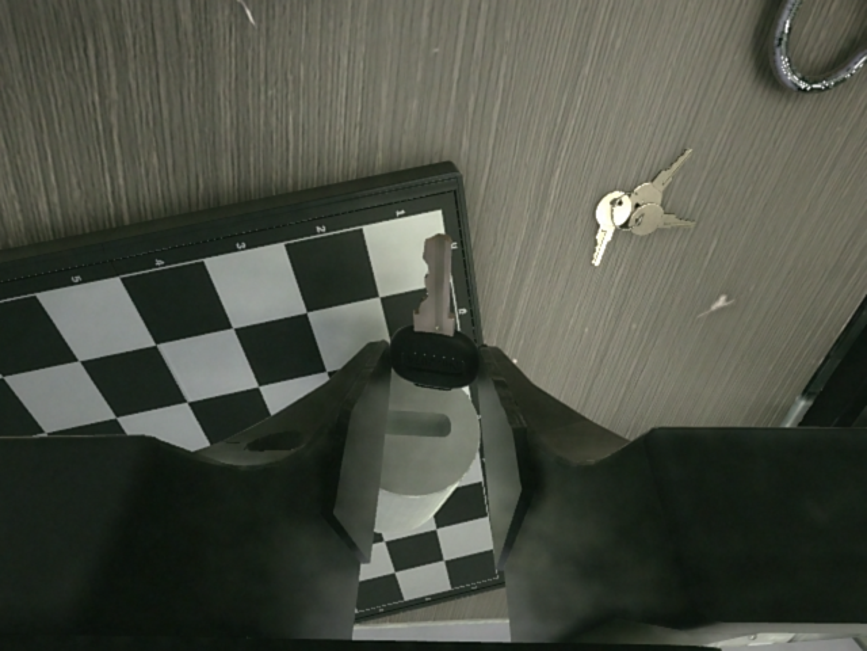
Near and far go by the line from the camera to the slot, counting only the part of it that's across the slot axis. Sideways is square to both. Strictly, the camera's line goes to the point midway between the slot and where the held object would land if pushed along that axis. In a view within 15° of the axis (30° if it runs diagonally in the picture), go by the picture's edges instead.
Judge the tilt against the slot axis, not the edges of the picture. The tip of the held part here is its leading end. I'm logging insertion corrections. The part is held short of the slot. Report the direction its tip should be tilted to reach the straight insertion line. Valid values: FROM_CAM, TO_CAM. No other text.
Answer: TO_CAM

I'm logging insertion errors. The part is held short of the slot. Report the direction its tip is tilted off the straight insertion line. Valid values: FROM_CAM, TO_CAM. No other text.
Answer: FROM_CAM

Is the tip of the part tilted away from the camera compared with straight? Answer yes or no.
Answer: yes

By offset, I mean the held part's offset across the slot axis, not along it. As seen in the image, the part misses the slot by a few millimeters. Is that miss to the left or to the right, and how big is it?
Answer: To the right, 2 mm

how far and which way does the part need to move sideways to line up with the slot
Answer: 2 mm left

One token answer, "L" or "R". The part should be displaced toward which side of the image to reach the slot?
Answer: L

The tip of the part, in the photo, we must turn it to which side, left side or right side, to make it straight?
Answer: left

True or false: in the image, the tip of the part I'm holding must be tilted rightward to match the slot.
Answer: False

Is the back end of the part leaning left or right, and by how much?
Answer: Left, 12°

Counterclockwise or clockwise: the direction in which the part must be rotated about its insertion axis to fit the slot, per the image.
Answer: counterclockwise

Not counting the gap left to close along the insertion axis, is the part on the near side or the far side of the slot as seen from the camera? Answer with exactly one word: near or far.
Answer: far

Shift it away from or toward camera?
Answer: Toward

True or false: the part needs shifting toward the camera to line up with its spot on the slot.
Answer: True

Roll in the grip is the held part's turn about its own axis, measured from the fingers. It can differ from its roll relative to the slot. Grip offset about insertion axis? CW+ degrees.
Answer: +9°

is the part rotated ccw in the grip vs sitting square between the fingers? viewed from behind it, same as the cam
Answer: no
